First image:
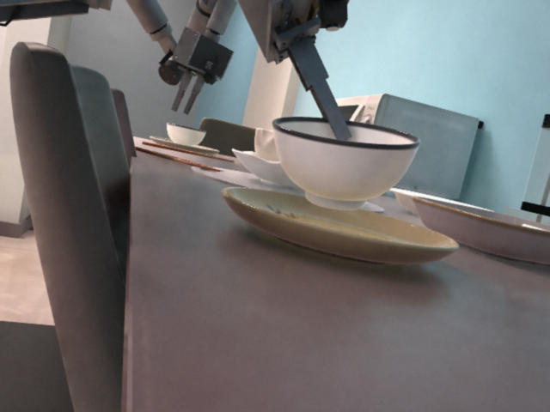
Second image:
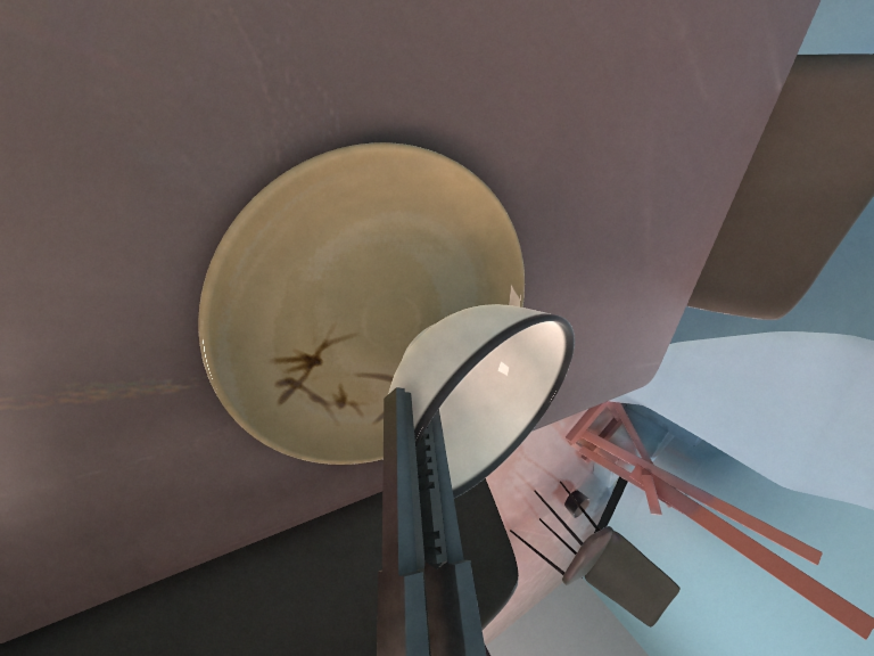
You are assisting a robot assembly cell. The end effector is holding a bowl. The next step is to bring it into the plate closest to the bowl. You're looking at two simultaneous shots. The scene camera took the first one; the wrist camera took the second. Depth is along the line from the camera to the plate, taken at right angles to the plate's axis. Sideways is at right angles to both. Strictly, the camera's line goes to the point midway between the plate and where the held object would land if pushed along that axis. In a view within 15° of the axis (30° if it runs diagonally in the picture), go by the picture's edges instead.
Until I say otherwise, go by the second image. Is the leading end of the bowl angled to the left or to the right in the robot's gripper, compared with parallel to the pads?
Left
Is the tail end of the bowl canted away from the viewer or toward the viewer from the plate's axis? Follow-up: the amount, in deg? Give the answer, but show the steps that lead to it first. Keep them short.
Leading end at (432,354)
50 mm back along its center line: (488,406)
If it were straight, that would be at (481,399)
The difference has a component of 12.4 px away from the viewer
At about 1.19 px/mm, that's 12.4 / 1.19 = 10.4 mm
Its tail end leans asin(10.4 / 50) = 12° that way, so its leading end points toward the viewer
Final answer: 12 degrees away
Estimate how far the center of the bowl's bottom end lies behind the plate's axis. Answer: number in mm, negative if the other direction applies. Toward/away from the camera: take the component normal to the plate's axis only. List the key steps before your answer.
The second image: leading end at (432,354), plate at (405,332)
The first image: leading end at (334,201), plate at (337,213)
Let g be the gap along the axis, d the offset away from the second image's camera, and s the offset downward in the second image
s ≈ -1.5 mm
In the second image it looks 21.8 mm out along the axis: 0.56 g + 0.83 d + 0.01 s = 21.8
In the first image it looks 9.4 mm out along the axis: 0.99 g - 0.1 d + 0.04 s = 9.4
Solving: g = 11.4 mm, d = 18.6 mm
Final answer: +18.6
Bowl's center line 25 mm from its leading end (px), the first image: (339,171)
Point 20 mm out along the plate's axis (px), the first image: (343,190)
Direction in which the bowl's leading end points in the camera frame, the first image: [-0.11, 0.95, 0.30]
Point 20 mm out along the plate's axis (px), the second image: (420,346)
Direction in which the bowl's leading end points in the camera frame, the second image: [-0.60, -0.48, 0.64]
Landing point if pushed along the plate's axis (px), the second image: (424,347)
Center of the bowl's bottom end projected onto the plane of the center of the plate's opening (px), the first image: (331,214)
